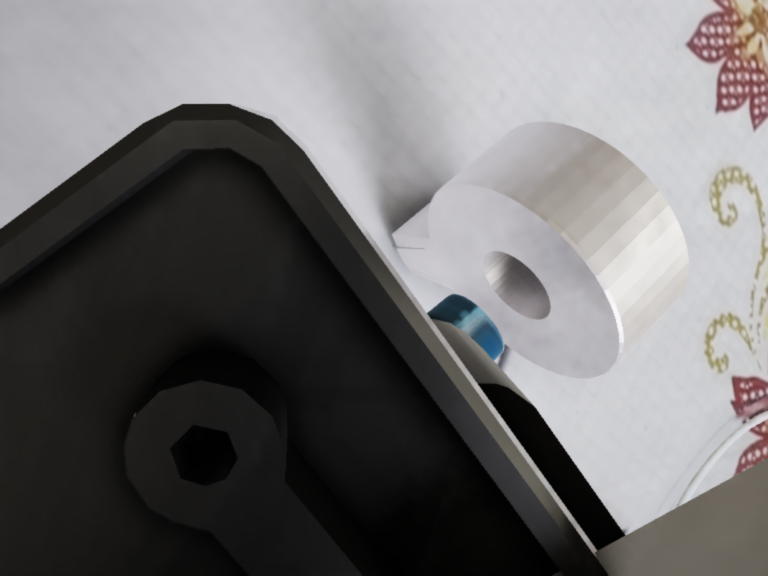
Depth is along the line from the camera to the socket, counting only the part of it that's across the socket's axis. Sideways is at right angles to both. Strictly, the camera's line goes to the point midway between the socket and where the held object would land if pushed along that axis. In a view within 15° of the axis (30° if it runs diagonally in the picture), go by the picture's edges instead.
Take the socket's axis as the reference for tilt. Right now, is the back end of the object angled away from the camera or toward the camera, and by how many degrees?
Away from the camera, 2 degrees

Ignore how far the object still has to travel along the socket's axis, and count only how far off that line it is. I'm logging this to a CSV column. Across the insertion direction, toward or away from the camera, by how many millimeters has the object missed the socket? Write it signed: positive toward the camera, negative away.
3

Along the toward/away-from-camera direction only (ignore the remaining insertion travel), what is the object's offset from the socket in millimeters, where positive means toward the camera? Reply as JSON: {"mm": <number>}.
{"mm": 3}

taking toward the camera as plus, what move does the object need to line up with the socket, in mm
-3 mm
